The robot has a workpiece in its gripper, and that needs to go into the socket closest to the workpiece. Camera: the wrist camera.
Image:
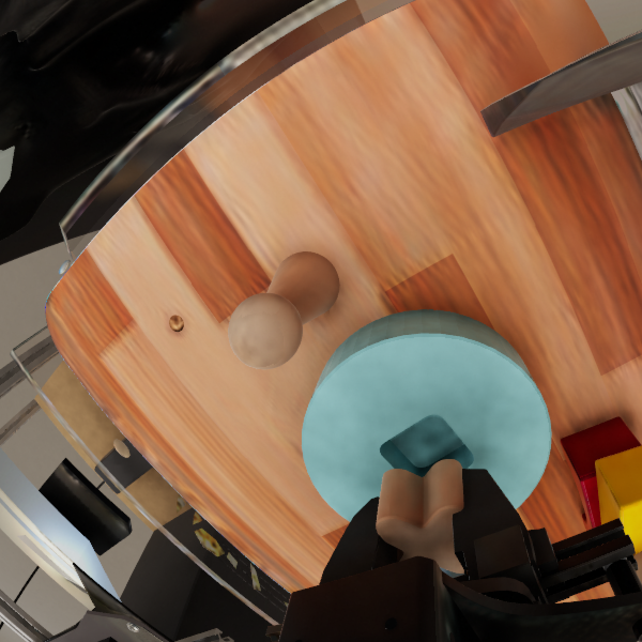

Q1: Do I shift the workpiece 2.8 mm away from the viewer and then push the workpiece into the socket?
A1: No. That move goes the wrong way. Swing the workpiece's rear end 5° away from the viewer, pivoting on its leading end. Twist it 23° anticlockwise, as seen from its rear end. Shift the workpiece 2.8 mm toward the viewer. Then push it straight in.

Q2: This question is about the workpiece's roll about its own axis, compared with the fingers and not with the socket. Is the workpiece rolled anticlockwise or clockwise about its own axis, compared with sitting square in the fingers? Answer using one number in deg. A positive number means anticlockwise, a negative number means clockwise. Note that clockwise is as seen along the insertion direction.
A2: -10
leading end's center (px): (428, 496)
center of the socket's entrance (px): (427, 455)
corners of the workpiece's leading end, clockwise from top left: (379, 471), (459, 455), (474, 519), (401, 533)
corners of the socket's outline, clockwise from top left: (375, 448), (435, 409), (478, 461), (420, 495)
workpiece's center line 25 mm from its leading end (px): (429, 548)
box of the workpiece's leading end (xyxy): [379, 455, 474, 533]
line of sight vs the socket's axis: 35°
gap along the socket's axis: 19.8 mm
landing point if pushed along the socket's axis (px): (426, 461)
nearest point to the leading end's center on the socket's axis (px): (429, 490)
